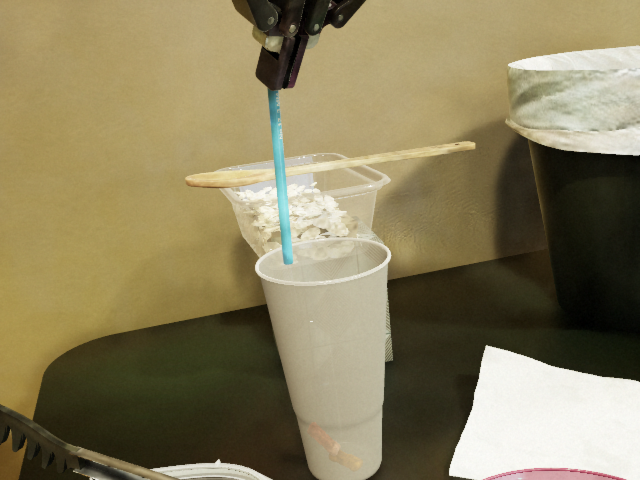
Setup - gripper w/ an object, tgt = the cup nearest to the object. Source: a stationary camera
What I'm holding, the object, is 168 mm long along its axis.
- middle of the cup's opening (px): [322, 258]
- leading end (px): [288, 263]
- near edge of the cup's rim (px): [326, 280]
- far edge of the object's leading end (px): [288, 262]
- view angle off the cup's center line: 71°
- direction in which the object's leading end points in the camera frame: [0.07, 0.96, 0.26]
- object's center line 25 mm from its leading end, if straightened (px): [284, 229]
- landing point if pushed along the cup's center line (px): [288, 267]
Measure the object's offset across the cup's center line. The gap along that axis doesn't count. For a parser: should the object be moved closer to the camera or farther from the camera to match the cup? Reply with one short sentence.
It should be moved farther from the camera.
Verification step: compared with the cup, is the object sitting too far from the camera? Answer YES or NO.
NO
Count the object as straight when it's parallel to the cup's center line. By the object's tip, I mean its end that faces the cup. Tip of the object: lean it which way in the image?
Right
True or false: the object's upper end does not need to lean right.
true
